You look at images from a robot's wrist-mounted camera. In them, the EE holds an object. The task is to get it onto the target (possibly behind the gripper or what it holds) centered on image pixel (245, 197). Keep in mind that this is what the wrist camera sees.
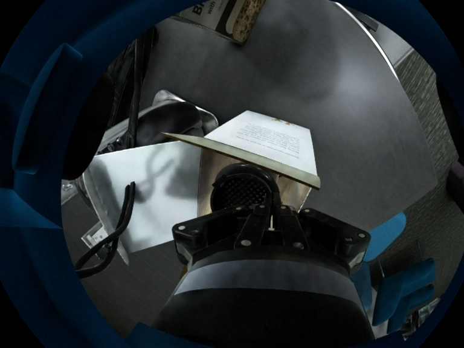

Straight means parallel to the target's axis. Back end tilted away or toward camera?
toward
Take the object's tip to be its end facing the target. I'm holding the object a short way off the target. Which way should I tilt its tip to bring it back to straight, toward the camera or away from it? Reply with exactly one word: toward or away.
toward
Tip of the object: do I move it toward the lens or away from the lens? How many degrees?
Toward the lens, 13°
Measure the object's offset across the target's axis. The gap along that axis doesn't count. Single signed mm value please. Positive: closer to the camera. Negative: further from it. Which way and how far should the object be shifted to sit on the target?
-6.7
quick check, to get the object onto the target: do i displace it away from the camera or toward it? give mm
away from the camera, 6.7 mm
